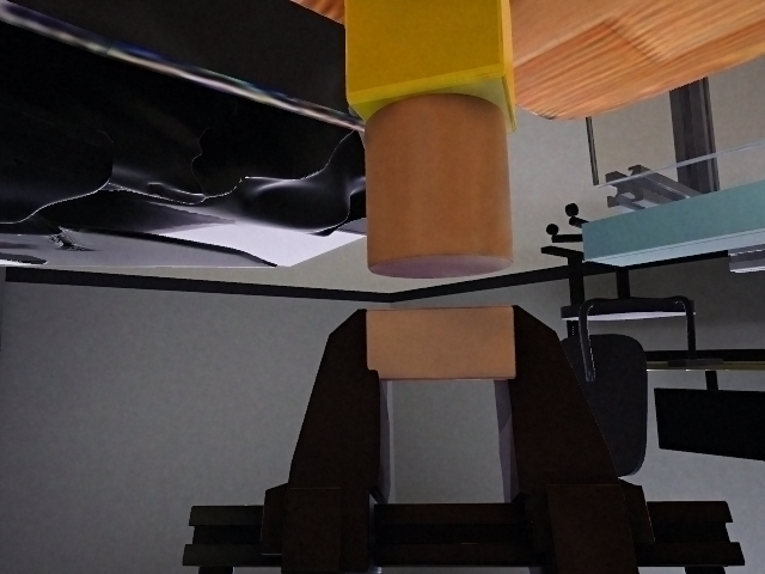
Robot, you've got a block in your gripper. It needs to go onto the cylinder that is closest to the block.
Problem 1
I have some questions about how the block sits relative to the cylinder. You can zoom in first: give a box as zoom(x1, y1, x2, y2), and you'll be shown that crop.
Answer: zoom(330, 190, 570, 430)
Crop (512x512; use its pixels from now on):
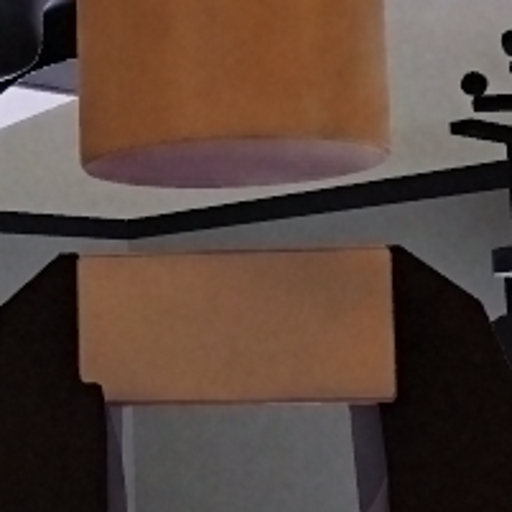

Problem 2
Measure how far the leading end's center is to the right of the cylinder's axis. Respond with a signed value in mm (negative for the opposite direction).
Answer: -1

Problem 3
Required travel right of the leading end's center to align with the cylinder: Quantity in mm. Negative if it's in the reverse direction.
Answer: 1

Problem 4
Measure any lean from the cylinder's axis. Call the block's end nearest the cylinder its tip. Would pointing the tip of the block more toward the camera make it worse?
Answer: No

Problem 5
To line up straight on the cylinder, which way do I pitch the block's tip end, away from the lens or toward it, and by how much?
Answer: Toward the lens, 3°

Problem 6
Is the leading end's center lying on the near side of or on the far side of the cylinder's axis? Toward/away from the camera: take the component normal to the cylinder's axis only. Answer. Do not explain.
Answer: far side

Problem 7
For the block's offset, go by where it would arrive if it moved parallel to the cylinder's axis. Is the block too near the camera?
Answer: No

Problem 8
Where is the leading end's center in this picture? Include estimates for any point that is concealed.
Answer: (231, 265)

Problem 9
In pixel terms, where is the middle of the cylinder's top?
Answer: (234, 167)

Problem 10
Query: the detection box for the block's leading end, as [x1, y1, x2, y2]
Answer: [74, 243, 391, 282]

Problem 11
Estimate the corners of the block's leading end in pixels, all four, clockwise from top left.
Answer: (74, 252), (391, 243), (358, 276), (109, 282)

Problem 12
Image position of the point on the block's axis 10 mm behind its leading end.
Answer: (234, 359)

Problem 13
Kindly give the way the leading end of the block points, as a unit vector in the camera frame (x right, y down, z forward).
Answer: [-0.01, -0.99, 0.17]

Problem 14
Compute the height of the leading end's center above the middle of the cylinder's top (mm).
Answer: 8 mm

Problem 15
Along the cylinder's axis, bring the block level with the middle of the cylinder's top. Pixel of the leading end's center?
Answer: (229, 191)

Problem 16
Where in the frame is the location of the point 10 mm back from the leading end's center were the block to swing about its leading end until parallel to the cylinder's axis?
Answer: (235, 359)
